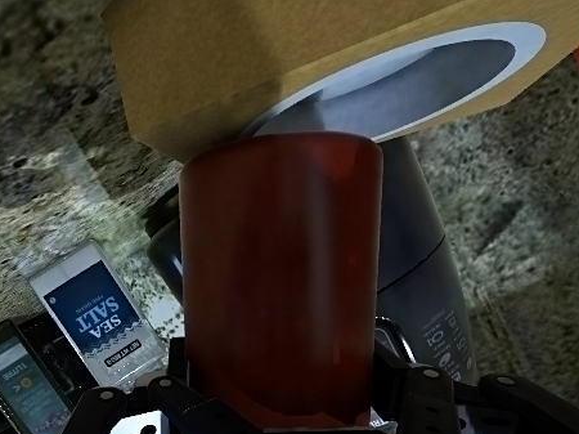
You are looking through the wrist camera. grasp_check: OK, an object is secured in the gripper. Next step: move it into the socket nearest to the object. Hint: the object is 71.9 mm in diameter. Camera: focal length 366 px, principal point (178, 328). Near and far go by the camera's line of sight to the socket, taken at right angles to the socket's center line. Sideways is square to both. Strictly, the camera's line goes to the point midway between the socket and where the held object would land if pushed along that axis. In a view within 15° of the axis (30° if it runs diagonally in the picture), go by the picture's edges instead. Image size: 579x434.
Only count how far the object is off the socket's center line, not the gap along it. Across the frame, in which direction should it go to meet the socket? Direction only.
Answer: right

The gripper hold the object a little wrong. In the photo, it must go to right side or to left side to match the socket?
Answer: Right side

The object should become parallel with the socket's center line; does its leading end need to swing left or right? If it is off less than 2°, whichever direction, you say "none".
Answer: Left

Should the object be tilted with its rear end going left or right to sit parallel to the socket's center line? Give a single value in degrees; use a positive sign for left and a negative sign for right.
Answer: -9.3
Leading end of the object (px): (274, 161)
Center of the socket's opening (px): (361, 115)
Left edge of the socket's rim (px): (250, 153)
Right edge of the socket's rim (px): (505, 68)
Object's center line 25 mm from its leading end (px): (273, 230)
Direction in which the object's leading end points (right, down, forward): [-0.04, -0.98, -0.17]
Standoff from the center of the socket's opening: 5.7 mm
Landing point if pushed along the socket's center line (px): (271, 145)
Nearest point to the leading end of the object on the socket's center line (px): (363, 133)
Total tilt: 9.5°
